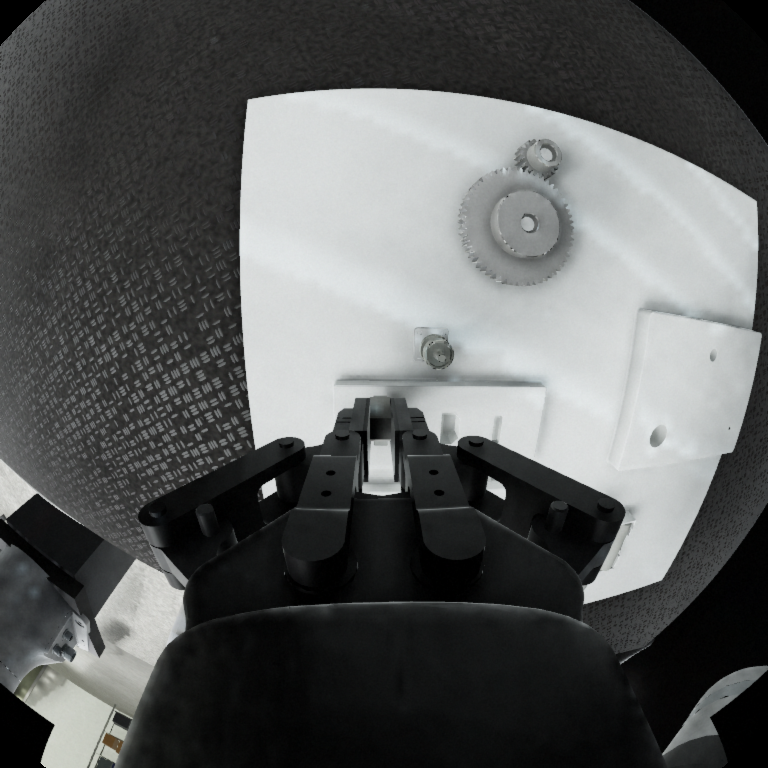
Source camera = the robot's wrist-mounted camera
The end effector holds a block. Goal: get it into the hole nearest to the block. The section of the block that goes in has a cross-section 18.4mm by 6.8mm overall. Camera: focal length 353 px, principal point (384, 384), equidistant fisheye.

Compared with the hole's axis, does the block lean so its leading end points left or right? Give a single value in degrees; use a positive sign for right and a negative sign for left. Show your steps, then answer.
Leading end at (380, 413)
20 mm back along its center line: (380, 425)
If it were straight, that would be at (380, 430)
The difference has a component of 0.1 px right
At about 2.24 px/mm, that's 0.1 / 2.24 = 0.0 mm
Its tail end leans asin(0.0 / 20) = 0° that way
Answer: 0
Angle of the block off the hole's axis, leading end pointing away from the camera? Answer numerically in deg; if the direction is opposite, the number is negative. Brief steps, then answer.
If it were straight, the block would be seen about 22° from end-on
It's seen about 15° from end-on
Its tail end leans 22 - 15 = 7° towards the camera, so its leading end points away from the camera
Answer: 7
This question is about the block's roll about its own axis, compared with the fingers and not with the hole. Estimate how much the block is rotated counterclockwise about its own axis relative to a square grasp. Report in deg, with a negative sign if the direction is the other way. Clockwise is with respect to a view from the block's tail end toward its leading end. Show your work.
Across its leading end, its midline runs from (373, 413) to (387, 413)
Square in the fingers, that would run from (373, 413) to (387, 413)
So it's rolled about 0°
Answer: 0
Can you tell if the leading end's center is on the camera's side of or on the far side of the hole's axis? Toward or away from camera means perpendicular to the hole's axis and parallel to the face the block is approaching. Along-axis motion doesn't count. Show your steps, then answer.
Leading end at (380, 413), hole at (381, 429)
Gap along the axis ≈ 7.6 mm
Pushed straight in, it lands at (380, 407)
Its miss has a component of 21.5 px towards the camera
Scale that way ≈ 1.74 px/mm
Offset = 21.5 / 1.74 = 12.4 mm
Answer: camera's side
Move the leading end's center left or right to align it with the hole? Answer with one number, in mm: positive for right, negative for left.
0.4
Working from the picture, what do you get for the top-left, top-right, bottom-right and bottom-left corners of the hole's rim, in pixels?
(374, 412), (388, 412), (387, 445), (373, 445)
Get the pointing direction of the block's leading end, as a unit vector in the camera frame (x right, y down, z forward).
[-0.01, -0.18, 0.98]
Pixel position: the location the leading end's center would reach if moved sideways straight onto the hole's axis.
(381, 435)
